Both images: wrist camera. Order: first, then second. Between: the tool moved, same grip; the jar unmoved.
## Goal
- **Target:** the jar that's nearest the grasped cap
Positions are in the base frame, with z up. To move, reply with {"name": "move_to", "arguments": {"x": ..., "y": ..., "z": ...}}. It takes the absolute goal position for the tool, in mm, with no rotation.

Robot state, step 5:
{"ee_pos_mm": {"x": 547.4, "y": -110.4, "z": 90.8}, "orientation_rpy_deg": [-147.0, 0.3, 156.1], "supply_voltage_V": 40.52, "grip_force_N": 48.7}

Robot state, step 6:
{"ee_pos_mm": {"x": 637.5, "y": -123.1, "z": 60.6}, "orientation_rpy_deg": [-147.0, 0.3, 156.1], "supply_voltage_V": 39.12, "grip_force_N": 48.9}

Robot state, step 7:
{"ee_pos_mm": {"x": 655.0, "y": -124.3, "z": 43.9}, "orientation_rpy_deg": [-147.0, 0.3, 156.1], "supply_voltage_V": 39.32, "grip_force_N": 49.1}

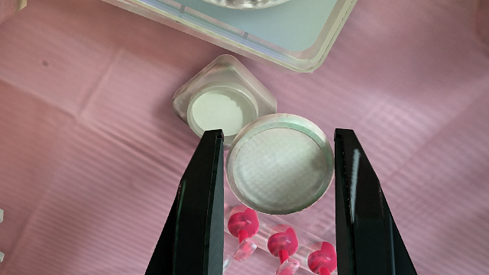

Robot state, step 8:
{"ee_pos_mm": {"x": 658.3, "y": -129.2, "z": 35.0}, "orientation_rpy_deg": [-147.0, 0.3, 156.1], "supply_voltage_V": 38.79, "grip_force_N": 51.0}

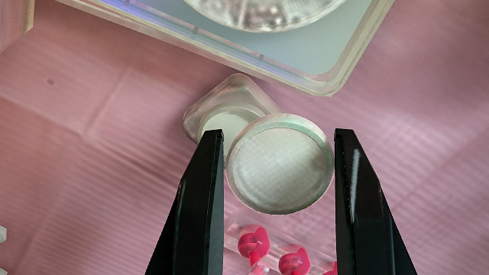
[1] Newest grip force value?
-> 51.0 N

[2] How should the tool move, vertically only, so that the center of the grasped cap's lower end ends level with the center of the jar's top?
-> {"name": "move_to", "arguments": {"x": 658.3, "y": -129.2, "z": 12.5}}

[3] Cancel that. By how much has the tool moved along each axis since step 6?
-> {"x": 20.8, "y": -6.1, "z": -25.6}
